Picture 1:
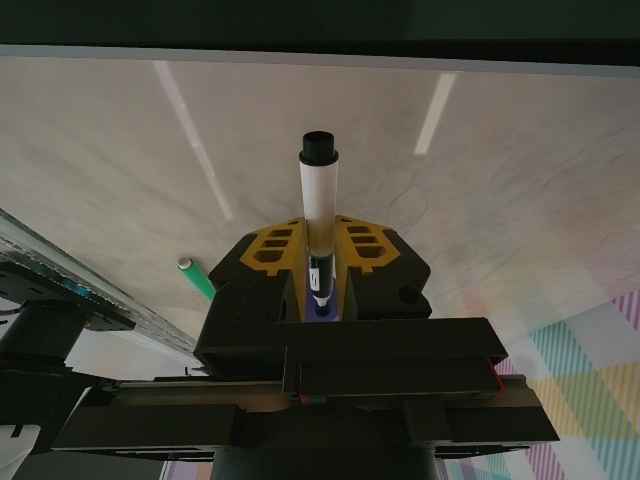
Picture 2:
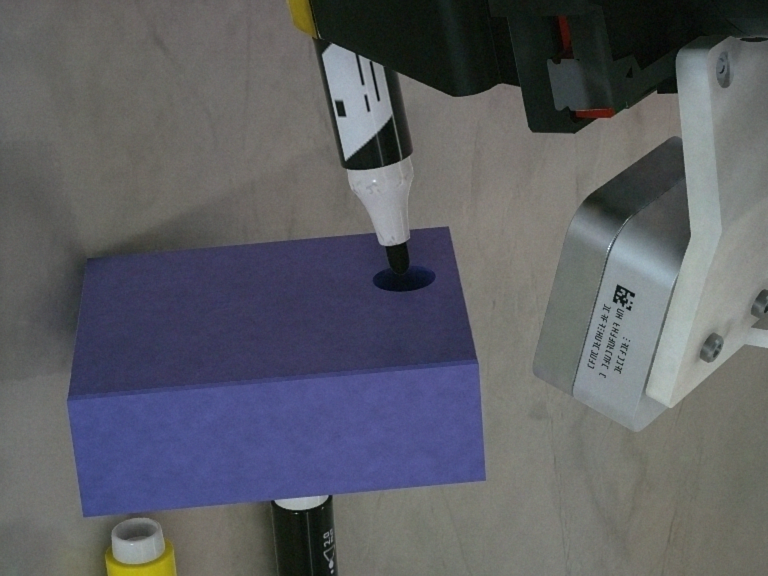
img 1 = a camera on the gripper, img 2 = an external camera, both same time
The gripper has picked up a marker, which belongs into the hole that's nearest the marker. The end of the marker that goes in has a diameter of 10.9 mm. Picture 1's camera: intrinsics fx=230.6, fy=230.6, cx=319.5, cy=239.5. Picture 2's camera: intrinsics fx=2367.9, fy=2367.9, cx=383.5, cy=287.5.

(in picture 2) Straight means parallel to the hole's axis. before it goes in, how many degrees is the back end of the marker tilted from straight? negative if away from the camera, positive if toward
-4°
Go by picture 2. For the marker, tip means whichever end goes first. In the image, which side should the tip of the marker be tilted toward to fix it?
Left
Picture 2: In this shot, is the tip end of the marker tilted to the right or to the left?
It's tilted to the right.
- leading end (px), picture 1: (322, 307)
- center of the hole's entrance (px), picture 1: (322, 308)
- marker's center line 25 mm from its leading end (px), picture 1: (321, 290)
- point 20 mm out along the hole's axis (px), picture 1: (322, 298)
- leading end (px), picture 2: (402, 274)
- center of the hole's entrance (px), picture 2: (404, 278)
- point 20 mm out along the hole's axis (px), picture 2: (397, 189)
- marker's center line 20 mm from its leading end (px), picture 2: (382, 184)
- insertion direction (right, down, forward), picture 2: [0.07, 0.91, 0.41]
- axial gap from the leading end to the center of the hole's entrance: 0.9 mm
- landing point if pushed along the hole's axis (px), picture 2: (402, 278)
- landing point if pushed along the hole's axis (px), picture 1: (322, 308)
